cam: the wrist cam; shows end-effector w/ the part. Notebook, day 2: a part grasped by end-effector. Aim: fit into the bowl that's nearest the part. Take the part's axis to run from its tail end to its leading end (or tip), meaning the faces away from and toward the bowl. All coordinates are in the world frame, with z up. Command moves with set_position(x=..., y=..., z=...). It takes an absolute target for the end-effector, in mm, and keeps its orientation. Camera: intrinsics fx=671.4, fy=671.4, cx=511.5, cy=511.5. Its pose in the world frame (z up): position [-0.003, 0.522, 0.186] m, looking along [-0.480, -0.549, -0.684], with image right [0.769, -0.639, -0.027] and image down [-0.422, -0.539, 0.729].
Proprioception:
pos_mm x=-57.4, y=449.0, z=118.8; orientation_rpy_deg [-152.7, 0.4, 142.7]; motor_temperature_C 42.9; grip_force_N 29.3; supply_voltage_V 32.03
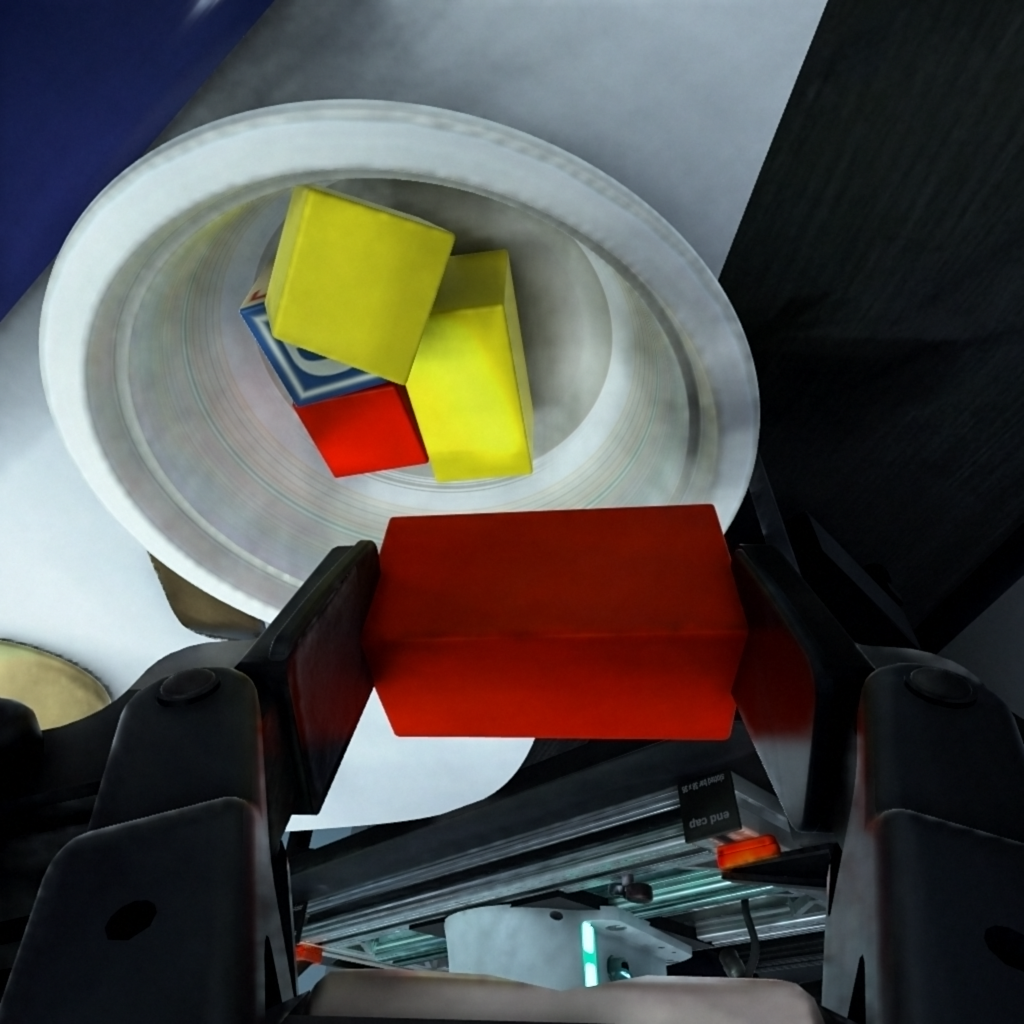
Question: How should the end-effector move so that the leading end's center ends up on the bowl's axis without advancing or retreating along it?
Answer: set_position(x=-88.6, y=462.1, z=118.8)

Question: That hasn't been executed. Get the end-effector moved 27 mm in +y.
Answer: set_position(x=-57.4, y=476.0, z=118.8)
